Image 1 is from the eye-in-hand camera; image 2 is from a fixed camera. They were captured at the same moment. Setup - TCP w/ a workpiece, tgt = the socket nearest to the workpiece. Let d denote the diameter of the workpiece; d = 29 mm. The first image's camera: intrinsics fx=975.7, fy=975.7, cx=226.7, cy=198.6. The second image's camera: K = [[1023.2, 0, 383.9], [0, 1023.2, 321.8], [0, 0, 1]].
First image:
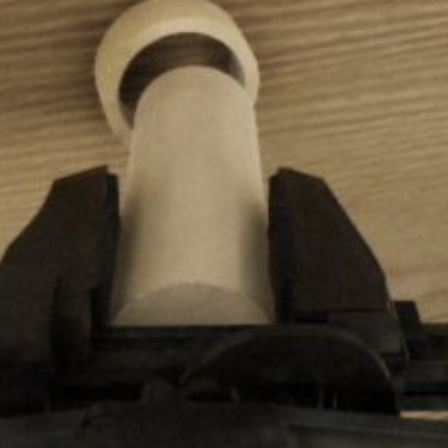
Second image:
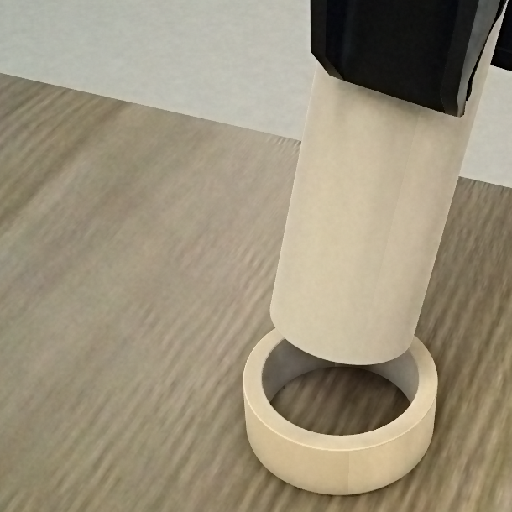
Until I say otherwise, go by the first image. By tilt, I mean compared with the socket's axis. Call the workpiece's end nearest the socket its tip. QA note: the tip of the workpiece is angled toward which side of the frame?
Right
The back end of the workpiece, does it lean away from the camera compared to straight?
No
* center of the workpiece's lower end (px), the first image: (195, 121)
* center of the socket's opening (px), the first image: (182, 91)
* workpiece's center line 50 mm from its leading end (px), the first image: (193, 228)
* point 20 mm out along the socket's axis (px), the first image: (200, 131)
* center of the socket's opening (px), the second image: (340, 374)
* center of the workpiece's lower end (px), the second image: (341, 321)
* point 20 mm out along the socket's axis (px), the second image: (341, 303)
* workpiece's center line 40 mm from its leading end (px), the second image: (385, 138)
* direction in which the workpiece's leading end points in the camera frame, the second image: [-0.22, 0.82, 0.53]
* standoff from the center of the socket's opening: 15.2 mm
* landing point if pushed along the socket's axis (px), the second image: (341, 374)
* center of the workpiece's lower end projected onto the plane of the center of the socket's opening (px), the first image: (182, 91)
